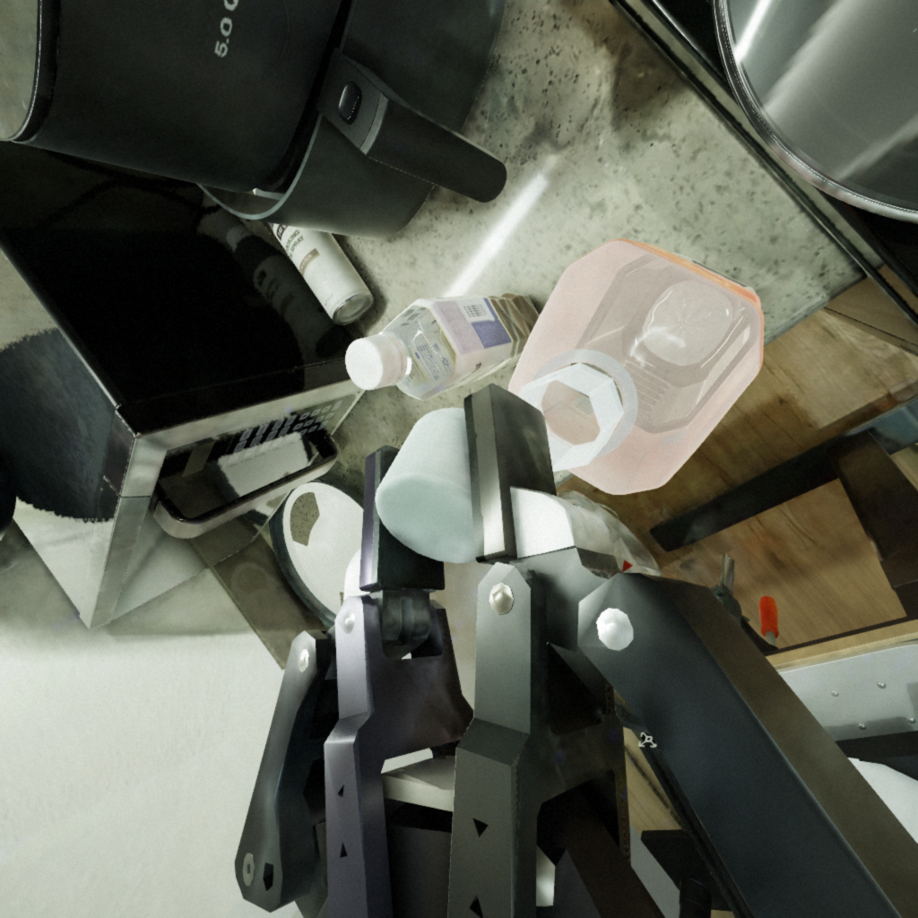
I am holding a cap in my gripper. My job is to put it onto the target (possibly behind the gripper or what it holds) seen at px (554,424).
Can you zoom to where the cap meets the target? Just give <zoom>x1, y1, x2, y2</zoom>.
<zoom>370, 270, 690, 590</zoom>
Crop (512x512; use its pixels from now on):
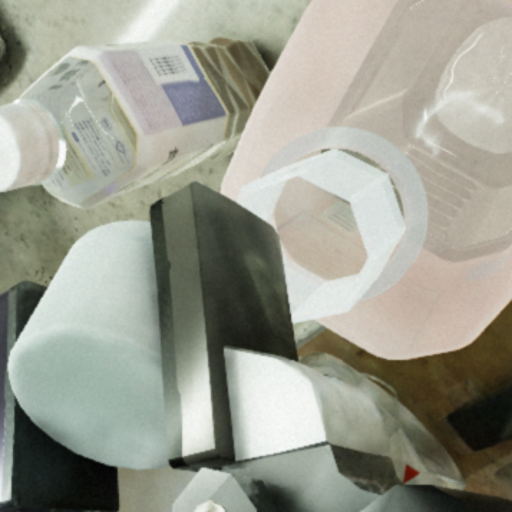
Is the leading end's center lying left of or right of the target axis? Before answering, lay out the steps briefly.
Leading end at (152, 299), target at (294, 247)
Gap along the axis ≈ 14.7 mm
Pushed straight on, it lands at (194, 273)
Its miss has a component of 99.6 px left
Scale that way ≈ 5.47 px/mm
Offset = 99.6 / 5.47 = 18.2 mm
Answer: Left
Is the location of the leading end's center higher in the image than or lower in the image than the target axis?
Lower
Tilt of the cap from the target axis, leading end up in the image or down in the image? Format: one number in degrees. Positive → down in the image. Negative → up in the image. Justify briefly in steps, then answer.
Leading end at (152, 299)
20 mm back along its center line: (112, 390)
If it were straight, that would be at (80, 346)
The difference has a component of 41.3 px down in the image
At about 6.22 px/mm, that's 41.3 / 6.22 = 6.6 mm
Its back end leans asin(6.6 / 20) = 19° that way, so its leading end points up in the image
Answer: -19
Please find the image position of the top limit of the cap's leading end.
(142, 219)
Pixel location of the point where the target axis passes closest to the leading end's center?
(260, 274)
